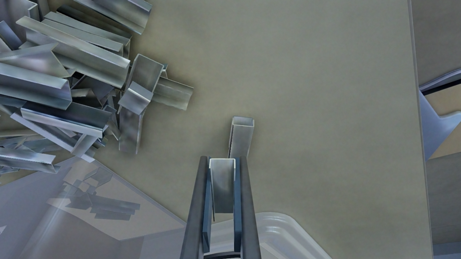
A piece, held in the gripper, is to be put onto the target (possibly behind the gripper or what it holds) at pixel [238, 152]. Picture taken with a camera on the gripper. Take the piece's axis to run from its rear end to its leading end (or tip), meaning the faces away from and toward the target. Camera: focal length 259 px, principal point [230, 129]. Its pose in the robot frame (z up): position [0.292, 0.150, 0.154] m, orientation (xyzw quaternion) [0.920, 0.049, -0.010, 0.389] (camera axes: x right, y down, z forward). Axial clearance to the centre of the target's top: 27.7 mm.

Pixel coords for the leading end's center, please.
[223, 188]
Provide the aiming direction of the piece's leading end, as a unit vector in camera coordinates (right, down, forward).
[0.00, -0.67, 0.74]
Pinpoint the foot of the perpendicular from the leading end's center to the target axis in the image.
[237, 190]
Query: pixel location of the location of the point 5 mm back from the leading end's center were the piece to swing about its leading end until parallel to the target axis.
[222, 196]
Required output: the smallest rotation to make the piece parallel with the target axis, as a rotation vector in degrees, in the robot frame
[4, -3, 0]
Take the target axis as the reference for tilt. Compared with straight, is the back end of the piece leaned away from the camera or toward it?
Toward the camera
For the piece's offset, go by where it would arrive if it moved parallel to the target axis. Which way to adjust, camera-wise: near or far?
Far.
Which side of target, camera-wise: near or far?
Near.
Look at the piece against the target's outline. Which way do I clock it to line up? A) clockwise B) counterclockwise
A
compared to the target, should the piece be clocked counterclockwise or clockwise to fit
clockwise
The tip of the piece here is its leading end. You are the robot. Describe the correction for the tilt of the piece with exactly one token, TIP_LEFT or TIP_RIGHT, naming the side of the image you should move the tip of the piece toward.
TIP_RIGHT
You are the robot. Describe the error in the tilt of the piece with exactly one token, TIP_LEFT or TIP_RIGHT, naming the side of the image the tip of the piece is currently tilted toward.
TIP_LEFT
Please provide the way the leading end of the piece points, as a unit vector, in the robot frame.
[-0.05, -0.07, -1.00]
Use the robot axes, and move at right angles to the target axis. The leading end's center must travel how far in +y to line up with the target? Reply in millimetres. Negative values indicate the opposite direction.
-1.2
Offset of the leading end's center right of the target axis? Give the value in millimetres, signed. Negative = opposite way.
-7.7
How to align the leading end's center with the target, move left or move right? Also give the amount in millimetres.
7.7 mm right
